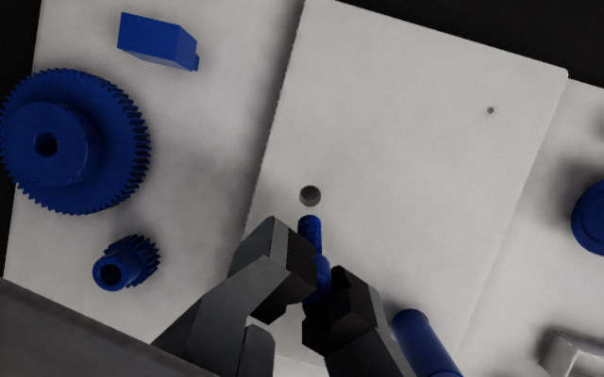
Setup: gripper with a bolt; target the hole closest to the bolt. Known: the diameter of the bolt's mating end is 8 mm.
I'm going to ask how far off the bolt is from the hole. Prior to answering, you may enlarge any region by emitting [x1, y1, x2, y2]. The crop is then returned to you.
[250, 160, 350, 260]
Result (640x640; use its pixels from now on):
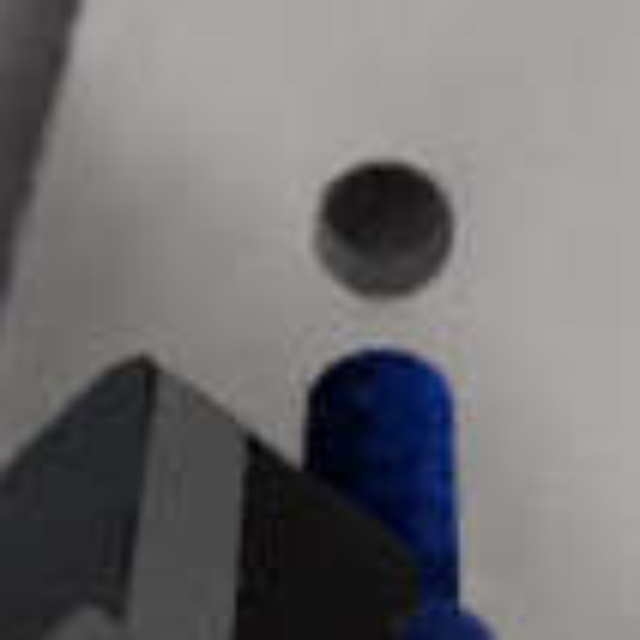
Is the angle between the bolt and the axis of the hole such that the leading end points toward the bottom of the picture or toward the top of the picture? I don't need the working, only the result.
up
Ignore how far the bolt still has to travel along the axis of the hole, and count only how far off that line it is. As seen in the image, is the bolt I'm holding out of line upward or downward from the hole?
downward
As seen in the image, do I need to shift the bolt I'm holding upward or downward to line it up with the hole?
upward
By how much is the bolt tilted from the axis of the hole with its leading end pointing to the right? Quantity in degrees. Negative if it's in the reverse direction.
0
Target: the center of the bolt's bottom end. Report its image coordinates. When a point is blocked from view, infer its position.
[379, 405]
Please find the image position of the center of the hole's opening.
[382, 229]
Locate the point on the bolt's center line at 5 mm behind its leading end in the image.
[378, 464]
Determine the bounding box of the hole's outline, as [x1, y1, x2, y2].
[313, 161, 452, 297]
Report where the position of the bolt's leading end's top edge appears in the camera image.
[379, 344]
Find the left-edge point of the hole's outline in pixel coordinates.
[313, 229]
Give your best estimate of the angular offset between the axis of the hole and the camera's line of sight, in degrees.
10 deg
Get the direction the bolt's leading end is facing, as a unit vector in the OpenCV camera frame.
[0.03, -0.52, 0.85]
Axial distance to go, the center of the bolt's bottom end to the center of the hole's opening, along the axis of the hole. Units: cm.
Can't tell exactly from nearly end-on: roughly 1.9 to 3.2 cm. A look from the side would settle it.
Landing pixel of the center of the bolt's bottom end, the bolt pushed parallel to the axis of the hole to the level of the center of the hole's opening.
[382, 321]
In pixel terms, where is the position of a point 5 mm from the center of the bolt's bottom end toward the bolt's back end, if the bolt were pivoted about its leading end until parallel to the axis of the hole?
[379, 430]
